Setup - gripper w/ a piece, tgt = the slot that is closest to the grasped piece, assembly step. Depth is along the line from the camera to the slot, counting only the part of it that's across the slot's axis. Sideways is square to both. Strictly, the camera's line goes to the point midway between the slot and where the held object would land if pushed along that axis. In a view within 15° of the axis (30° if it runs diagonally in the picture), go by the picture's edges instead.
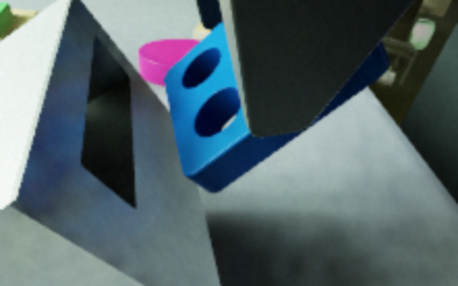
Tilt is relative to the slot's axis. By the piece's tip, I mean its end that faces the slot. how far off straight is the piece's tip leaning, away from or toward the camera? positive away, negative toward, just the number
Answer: +5°
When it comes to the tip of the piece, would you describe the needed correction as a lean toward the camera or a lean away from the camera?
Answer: Toward
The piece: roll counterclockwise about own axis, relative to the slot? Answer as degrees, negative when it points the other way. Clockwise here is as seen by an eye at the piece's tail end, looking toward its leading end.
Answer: 1
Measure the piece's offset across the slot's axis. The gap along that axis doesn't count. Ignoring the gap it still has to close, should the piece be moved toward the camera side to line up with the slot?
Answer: Yes
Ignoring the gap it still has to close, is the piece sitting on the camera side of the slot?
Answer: No
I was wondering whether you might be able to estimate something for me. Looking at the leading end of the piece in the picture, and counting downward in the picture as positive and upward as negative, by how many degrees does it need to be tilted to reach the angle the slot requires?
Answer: -9°
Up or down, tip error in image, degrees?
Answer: Down 9°
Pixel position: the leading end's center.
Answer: (182, 129)
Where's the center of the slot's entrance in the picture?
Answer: (112, 107)
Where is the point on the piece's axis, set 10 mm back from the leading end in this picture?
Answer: (212, 104)
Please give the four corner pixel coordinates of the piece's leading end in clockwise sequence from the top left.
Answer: (161, 76), (182, 95), (209, 198), (182, 180)
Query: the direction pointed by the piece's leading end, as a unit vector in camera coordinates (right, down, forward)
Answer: [-0.77, 0.55, 0.32]
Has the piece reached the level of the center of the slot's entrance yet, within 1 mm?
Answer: No
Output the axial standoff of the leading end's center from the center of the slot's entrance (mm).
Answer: 7.6 mm
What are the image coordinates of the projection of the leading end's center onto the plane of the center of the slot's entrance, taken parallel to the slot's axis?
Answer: (157, 143)
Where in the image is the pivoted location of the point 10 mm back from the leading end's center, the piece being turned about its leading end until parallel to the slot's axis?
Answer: (216, 109)
